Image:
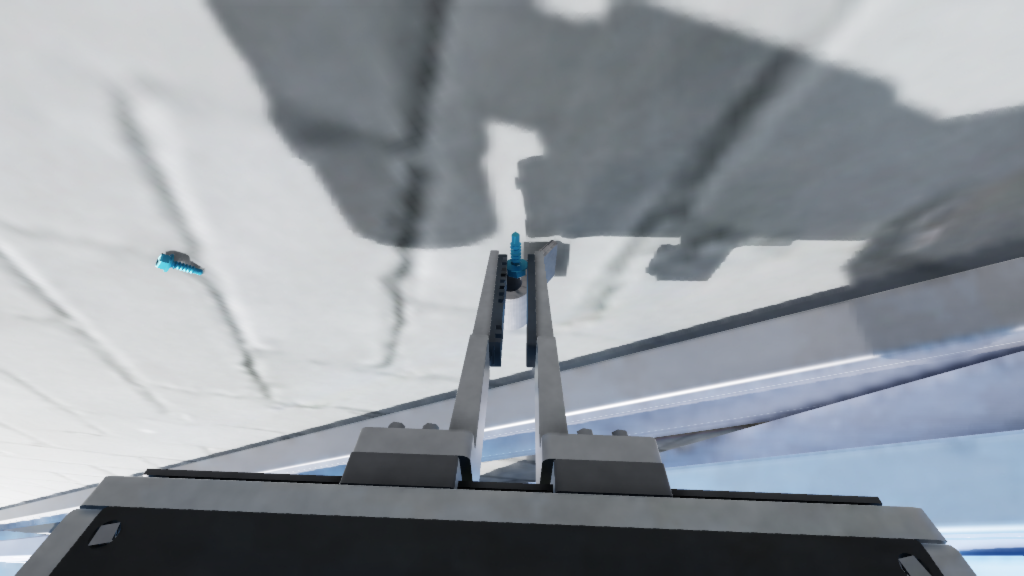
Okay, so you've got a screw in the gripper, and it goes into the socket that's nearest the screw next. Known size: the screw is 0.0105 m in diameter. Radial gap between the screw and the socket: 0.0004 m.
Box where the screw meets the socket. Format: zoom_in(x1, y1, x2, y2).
zoom_in(440, 200, 550, 310)
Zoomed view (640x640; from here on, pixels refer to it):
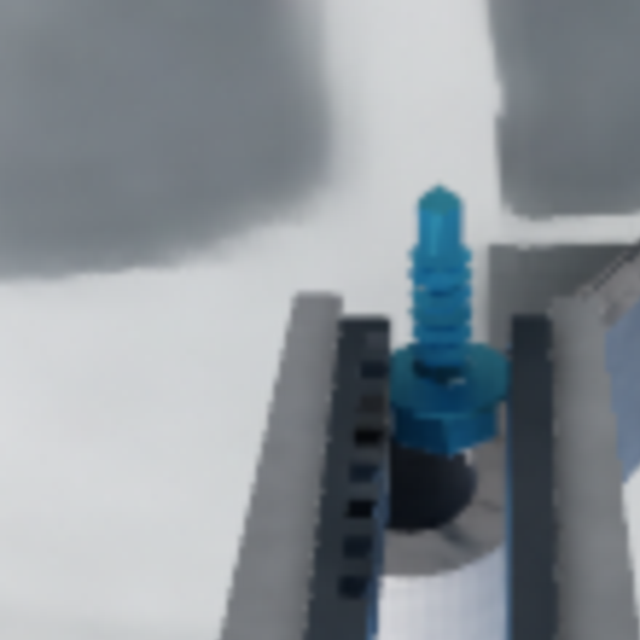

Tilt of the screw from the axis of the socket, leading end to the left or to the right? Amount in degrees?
0°

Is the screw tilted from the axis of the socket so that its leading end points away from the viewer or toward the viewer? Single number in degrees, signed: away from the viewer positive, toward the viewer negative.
-17

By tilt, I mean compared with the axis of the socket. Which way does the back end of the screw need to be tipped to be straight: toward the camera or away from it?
The back end needs to be tipped toward the camera.

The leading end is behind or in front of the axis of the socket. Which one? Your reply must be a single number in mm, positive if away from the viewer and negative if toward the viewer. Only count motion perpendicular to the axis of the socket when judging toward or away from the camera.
-1

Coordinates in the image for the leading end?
(443,428)

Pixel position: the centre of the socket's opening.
(406,476)

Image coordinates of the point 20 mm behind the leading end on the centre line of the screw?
(439,193)

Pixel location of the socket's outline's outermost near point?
(407,533)

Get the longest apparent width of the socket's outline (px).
143 px

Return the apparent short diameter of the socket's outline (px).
111 px

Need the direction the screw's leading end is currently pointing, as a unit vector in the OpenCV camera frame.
[0.02, 0.81, 0.58]

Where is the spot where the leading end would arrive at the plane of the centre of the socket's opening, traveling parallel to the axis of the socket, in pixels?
(444,480)
